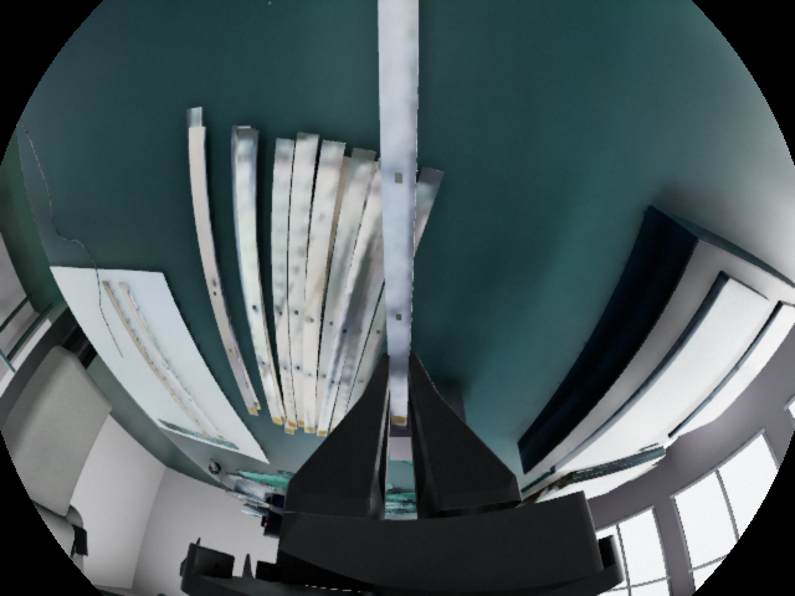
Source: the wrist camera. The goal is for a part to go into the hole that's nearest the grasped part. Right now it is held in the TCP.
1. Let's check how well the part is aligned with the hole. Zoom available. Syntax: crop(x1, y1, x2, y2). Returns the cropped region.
crop(330, 350, 460, 480)
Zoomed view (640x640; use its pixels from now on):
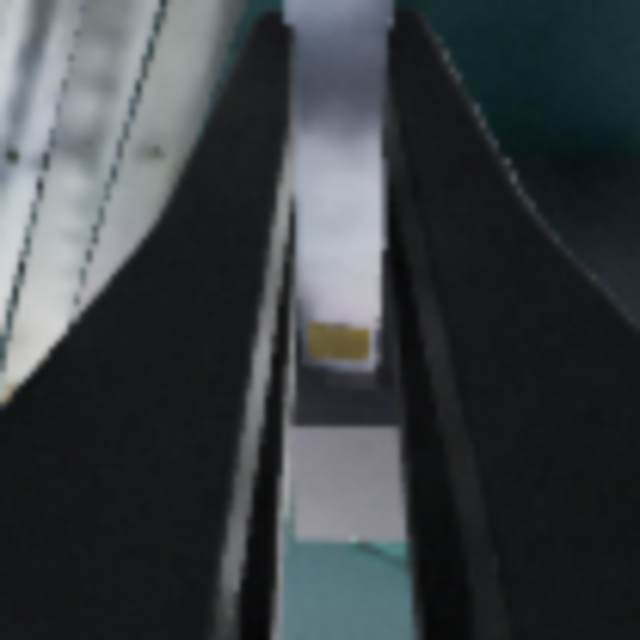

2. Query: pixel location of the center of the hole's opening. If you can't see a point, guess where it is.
[369, 379]

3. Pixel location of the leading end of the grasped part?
[339, 364]

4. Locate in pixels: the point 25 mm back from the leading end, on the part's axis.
[339, 273]

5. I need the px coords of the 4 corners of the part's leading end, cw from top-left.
[303, 356], [376, 363], [375, 372], [302, 365]

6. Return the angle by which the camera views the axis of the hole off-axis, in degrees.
27°

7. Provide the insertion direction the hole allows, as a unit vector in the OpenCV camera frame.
[0.00, 0.80, 0.61]

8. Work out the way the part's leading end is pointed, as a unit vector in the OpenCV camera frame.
[0.00, 0.76, 0.65]

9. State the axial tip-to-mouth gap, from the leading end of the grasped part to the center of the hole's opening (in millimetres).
3.8 mm

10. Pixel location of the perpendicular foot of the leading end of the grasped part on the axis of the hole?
[369, 365]

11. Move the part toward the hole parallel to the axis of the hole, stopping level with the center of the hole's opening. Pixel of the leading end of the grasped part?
[339, 378]

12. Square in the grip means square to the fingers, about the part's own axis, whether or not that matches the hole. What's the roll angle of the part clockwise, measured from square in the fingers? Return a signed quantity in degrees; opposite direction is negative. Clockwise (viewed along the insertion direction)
7

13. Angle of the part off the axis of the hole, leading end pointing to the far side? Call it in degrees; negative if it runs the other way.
3

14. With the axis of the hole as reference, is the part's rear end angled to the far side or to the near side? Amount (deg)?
Near side, 3°

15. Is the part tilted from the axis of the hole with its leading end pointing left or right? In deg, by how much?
0°

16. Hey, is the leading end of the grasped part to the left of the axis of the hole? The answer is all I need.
Yes
